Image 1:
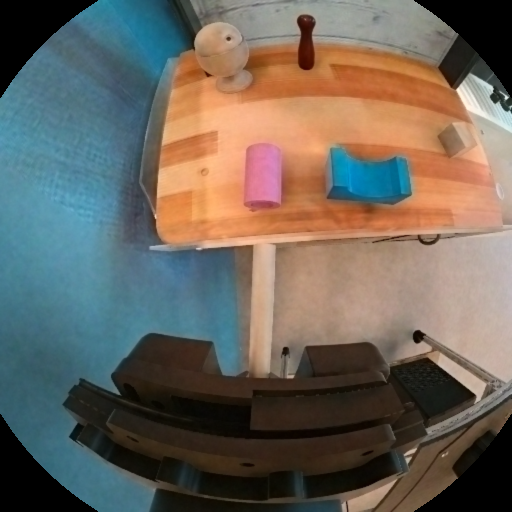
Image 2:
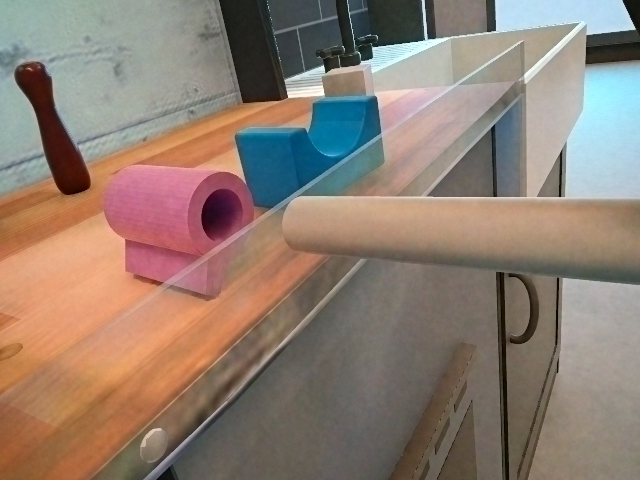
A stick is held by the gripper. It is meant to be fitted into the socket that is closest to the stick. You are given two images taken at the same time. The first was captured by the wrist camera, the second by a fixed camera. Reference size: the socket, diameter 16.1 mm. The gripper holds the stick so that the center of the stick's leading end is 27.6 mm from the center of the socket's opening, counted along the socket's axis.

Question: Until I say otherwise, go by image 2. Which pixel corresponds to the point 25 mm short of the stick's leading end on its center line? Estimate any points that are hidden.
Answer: [380, 228]

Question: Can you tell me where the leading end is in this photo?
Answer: [300, 224]

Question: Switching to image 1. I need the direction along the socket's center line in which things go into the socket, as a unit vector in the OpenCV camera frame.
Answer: [0.03, -1.00, 0.01]

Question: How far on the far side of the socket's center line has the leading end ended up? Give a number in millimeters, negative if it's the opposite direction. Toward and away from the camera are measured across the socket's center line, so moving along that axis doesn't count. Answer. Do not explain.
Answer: 0.3

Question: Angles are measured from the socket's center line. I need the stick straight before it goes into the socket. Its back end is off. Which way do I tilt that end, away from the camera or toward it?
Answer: Away from the camera.

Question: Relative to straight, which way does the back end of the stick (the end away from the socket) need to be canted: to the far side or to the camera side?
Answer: Far side

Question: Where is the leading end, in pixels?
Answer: [264, 244]

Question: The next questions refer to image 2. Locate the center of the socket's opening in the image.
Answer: [222, 215]

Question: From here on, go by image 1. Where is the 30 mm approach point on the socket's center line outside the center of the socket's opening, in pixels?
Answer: [260, 248]

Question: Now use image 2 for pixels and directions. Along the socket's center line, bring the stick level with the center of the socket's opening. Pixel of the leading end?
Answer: [229, 214]

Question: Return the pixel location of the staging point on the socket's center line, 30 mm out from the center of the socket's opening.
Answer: [301, 227]

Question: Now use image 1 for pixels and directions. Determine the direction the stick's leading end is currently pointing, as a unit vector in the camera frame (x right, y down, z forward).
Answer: [0.04, -1.00, 0.08]

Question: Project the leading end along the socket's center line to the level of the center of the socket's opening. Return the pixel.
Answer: [265, 205]

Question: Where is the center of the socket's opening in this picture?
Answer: [262, 205]

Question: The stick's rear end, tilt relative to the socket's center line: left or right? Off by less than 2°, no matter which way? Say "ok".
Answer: ok

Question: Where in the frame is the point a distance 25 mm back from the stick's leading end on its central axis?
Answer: [263, 281]
